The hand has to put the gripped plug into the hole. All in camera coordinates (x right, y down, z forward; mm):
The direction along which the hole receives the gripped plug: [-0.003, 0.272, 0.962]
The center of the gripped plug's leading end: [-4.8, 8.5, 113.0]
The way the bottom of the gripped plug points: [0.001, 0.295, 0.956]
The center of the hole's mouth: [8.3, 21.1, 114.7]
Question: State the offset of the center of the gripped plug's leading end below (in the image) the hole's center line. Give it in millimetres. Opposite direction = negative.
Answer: -12

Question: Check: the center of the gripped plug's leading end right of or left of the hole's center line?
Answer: Left

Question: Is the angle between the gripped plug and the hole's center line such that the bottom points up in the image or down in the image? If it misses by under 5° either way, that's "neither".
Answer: neither

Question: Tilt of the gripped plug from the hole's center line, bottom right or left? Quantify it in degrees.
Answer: 0°
